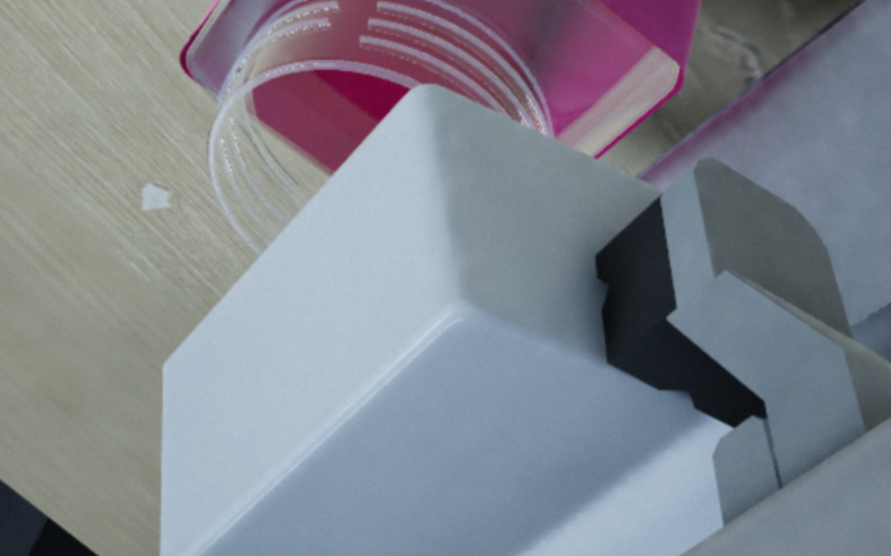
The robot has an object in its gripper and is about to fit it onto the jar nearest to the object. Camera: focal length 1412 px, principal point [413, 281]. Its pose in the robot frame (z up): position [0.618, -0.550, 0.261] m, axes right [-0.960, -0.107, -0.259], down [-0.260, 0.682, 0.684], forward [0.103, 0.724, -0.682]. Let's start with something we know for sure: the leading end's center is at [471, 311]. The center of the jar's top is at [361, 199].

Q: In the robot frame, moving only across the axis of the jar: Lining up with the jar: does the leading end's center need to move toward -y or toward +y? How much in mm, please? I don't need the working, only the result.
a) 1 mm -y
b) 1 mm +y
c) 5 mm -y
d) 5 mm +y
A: b
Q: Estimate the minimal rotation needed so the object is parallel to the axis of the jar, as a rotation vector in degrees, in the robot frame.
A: [3, 22, 0]
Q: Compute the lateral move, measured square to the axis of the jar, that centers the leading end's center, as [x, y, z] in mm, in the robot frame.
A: [18.2, 1.5, 0.0]
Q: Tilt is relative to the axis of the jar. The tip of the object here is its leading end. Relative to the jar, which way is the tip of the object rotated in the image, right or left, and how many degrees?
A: Left, 22 degrees
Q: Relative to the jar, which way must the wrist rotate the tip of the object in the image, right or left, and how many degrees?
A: Right, 22 degrees
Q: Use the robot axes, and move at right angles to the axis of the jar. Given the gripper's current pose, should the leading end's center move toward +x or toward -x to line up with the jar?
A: +x
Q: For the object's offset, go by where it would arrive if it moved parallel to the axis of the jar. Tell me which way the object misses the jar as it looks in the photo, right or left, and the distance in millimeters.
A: Right, 18 millimeters
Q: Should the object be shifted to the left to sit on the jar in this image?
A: Yes
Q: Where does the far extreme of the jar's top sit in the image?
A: [327, 304]
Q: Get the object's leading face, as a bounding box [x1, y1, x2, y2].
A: [155, 73, 794, 477]
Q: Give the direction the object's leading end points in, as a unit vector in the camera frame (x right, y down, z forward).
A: [-0.11, -0.76, 0.64]
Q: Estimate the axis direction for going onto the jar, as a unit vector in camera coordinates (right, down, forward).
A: [0.26, -0.68, 0.68]
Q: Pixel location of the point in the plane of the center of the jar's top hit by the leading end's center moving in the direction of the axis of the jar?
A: [498, 227]
